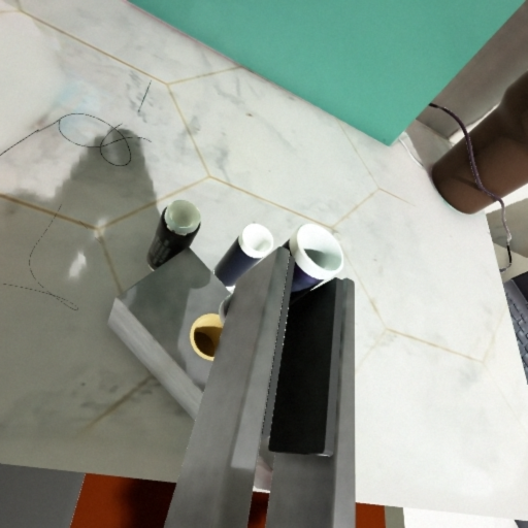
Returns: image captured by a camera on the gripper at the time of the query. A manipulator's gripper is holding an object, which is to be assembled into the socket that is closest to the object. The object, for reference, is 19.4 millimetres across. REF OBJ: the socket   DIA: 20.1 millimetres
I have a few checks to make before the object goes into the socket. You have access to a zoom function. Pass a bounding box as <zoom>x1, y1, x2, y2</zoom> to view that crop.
<zoom>140, 260, 330, 450</zoom>
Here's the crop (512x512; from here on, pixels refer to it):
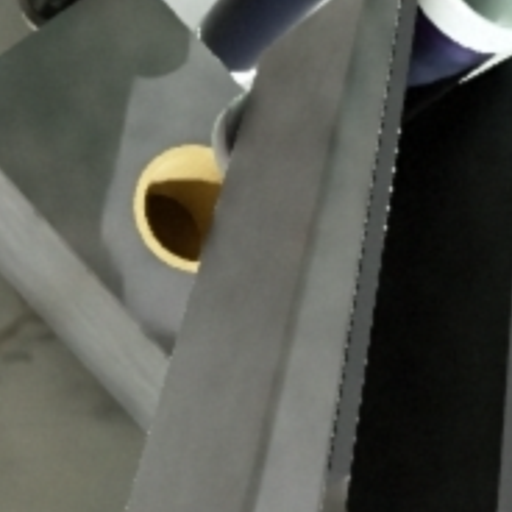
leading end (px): (265, 153)
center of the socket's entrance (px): (197, 206)
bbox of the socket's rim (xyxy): [144, 154, 248, 261]
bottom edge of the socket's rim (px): (193, 262)
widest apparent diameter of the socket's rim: 110 px
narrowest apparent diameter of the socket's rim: 102 px
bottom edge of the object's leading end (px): (267, 210)
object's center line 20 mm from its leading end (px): (329, 99)
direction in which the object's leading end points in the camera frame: [-0.52, 0.50, 0.70]
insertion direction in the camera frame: [-0.44, 0.42, 0.80]
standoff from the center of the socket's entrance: 29.9 mm
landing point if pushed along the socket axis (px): (204, 201)
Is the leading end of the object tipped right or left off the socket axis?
left
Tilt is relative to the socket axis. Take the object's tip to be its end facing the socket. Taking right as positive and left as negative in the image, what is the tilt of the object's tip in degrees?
-5°
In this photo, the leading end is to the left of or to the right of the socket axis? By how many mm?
1.3 mm right
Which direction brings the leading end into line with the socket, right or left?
left
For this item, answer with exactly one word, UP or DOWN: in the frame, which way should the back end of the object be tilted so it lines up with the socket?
DOWN
